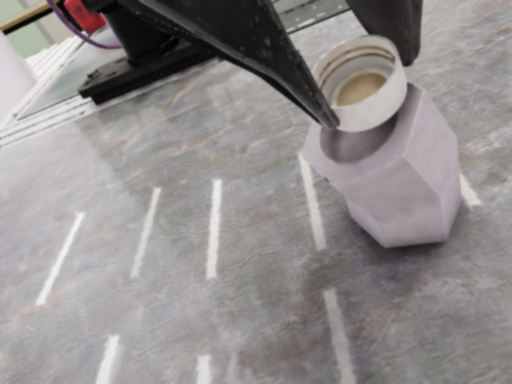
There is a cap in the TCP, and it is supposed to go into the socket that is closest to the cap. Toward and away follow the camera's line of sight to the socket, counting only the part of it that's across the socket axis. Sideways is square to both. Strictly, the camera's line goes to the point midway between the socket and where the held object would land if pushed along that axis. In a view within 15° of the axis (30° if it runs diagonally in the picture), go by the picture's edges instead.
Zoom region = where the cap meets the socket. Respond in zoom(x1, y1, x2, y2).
zoom(300, 30, 510, 240)
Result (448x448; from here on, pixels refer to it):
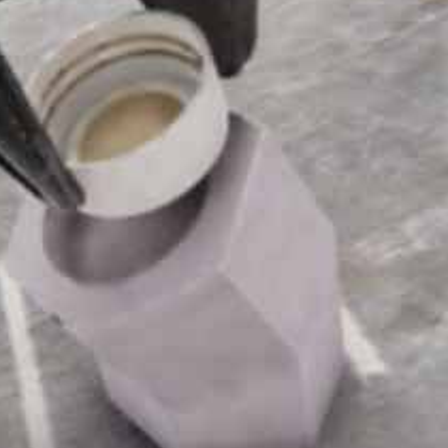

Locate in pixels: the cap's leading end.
(136, 144)

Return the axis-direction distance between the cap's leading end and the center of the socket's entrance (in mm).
4.4

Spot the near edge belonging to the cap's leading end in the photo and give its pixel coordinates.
(184, 197)

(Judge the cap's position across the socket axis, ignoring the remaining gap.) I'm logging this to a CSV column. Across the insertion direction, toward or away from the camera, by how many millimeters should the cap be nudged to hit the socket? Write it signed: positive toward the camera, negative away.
3.0

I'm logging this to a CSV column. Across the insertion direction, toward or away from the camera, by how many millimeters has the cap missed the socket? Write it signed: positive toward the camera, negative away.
-3.0

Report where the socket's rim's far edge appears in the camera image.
(80, 156)

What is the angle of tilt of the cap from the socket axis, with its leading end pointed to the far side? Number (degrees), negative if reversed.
5

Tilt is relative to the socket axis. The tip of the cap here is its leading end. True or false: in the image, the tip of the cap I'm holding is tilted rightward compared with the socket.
False

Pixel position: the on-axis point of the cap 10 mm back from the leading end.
(116, 104)

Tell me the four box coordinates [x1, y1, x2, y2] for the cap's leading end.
[52, 72, 230, 220]

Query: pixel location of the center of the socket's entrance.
(119, 202)

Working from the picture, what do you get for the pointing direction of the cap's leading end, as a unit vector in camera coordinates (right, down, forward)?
[0.51, 0.43, 0.75]

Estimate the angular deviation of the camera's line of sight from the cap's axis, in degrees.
43
